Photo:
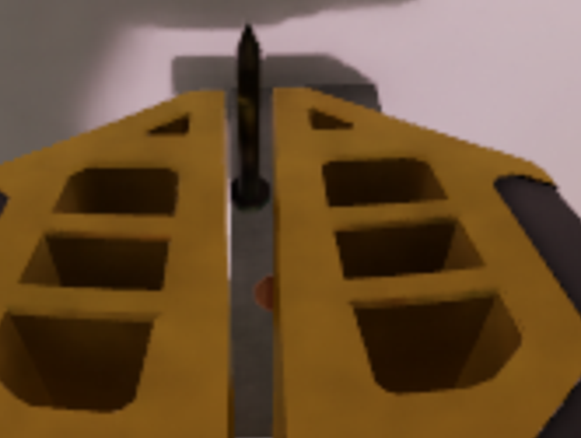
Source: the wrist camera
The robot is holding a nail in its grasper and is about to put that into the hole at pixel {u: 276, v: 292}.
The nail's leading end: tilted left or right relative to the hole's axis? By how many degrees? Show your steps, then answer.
Leading end at (249, 195)
30 mm back along its center line: (248, 53)
If it were straight, that would be at (247, 31)
The difference has a component of 1.7 px right
At about 8.7 px/mm, that's 1.7 / 8.7 = 0.2 mm
Its back end leans asin(0.2 / 30) = 0° that way
So: 0°
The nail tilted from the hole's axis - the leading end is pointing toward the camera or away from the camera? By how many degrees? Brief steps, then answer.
If it were straight, the nail would be seen about 40° from end-on
It's seen about 33° from end-on
Its back end leans 40 - 33 = 7° toward the camera, so its leading end points away from the camera
So: Away, 7°
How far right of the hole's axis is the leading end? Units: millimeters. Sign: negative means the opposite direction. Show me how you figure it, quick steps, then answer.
Leading end at (249, 195), hole at (276, 292)
Gap along the axis ≈ 20.9 mm
Pushed straight in, it lands at (250, 275)
Its miss has a component of 26.8 px left
Scale that way ≈ 6.33 px/mm
Offset = 26.8 / 6.33 = 4.2 mm
So: -4.2
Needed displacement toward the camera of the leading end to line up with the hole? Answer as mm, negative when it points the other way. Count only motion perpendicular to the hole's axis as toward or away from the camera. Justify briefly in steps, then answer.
Leading end at (249, 195), hole at (276, 292)
Gap along the axis ≈ 20.9 mm
Pushed straight in, it lands at (250, 275)
Its miss has a component of 17.3 px away from the camera
Scale that way ≈ 5.06 px/mm
Offset = 17.3 / 5.06 = 3.4 mm
So: 3.4
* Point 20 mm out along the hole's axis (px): (279, 218)
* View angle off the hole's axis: 32°
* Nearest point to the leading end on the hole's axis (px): (279, 214)
